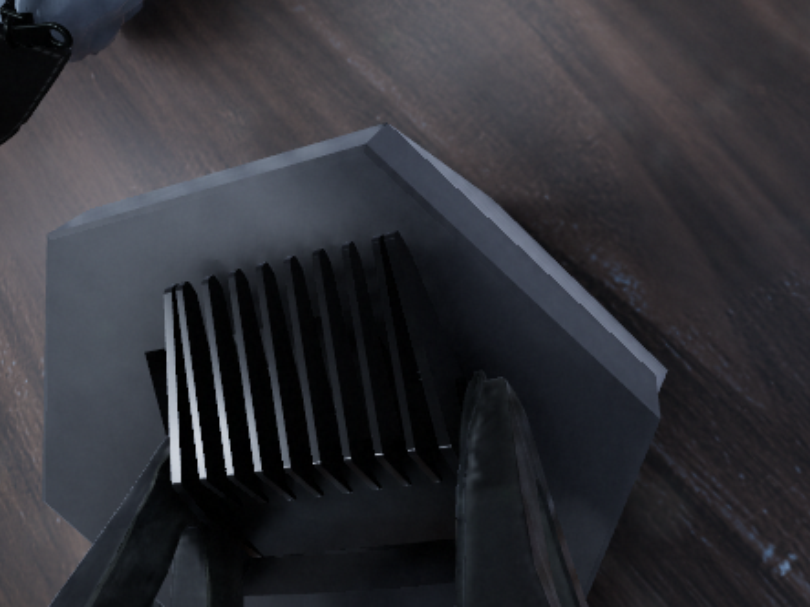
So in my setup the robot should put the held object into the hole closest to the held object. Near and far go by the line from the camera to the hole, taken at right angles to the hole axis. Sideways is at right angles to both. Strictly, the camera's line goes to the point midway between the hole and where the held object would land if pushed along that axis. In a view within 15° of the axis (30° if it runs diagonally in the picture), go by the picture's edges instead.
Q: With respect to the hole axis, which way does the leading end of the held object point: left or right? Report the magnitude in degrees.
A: 0°

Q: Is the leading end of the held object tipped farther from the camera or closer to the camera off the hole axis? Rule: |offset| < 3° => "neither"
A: neither

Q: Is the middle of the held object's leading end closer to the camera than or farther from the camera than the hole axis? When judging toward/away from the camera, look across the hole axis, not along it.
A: closer

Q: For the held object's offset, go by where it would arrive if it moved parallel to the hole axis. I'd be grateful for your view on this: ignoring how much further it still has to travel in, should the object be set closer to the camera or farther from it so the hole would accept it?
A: farther

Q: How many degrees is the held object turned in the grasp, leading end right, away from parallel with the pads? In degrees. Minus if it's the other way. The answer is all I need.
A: 0

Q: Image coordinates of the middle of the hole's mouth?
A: (303, 467)

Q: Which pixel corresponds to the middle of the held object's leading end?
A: (336, 398)

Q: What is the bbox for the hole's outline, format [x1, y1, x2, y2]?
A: [123, 302, 487, 598]

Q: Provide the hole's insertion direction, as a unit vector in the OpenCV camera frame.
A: [0.28, -0.37, 0.89]

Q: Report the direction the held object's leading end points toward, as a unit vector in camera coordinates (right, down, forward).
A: [0.27, -0.37, 0.89]

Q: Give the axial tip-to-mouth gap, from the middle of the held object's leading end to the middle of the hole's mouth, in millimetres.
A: 5.5 mm

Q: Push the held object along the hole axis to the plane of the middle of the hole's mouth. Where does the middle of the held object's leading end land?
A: (345, 381)

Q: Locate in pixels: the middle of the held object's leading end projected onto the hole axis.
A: (293, 486)

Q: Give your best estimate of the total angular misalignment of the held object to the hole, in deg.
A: 1°
